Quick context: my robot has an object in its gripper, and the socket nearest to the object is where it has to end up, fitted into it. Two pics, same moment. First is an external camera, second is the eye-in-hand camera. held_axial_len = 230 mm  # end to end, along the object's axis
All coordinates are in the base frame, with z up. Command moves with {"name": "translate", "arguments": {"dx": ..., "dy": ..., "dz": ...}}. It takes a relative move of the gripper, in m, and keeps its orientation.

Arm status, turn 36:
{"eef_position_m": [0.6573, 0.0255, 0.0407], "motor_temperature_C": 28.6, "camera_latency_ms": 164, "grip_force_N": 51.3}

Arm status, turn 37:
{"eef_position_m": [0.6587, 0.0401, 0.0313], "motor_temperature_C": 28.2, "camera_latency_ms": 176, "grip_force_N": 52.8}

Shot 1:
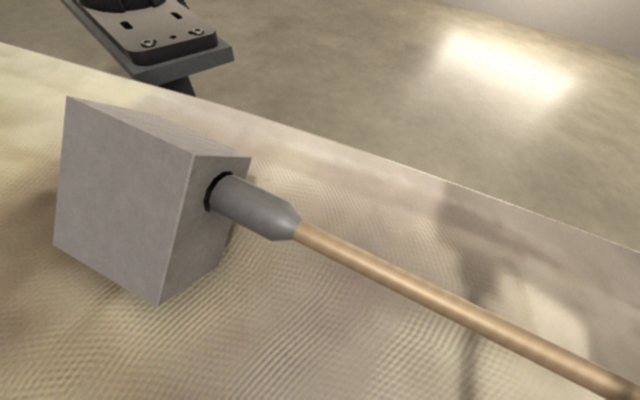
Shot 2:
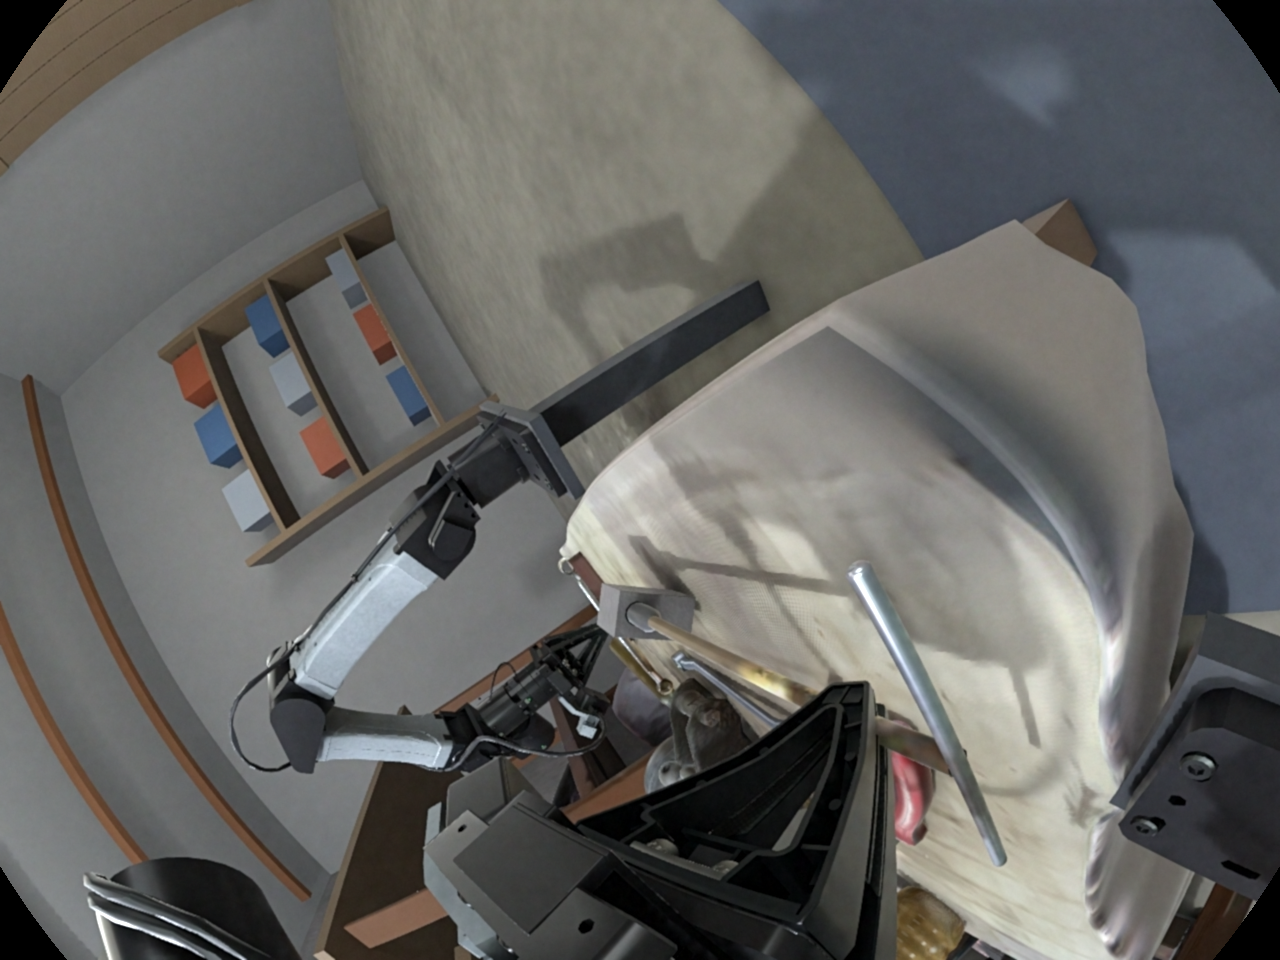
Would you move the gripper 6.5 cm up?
{"name": "translate", "arguments": {"dx": 0.0000, "dy": 0.0000, "dz": 0.0650}}
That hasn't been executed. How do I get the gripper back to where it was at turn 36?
{"name": "translate", "arguments": {"dx": -0.0014, "dy": -0.0146, "dz": 0.0094}}
